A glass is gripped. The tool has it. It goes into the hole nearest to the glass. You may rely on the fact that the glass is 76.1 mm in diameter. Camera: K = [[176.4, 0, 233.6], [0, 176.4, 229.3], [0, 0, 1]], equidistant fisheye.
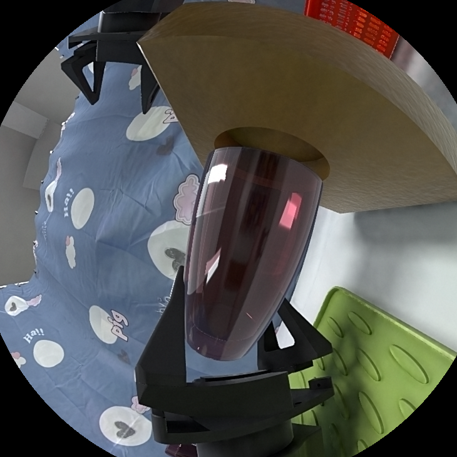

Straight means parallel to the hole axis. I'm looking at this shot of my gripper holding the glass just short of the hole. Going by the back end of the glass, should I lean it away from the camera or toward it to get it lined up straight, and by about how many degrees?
Toward the camera, 3°

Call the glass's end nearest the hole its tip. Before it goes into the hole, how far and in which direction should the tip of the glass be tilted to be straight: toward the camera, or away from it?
3° away from the camera

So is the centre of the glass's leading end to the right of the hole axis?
No
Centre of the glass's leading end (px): (264, 173)
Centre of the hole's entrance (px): (271, 161)
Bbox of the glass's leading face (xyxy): [208, 146, 322, 192]
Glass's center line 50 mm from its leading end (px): (244, 248)
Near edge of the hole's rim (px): (279, 130)
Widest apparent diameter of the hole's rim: 119 px
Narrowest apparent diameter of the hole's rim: 49 px
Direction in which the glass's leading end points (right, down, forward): [0.26, -0.96, -0.06]
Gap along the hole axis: 9.2 mm
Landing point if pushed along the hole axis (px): (268, 161)
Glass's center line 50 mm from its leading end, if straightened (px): (244, 248)
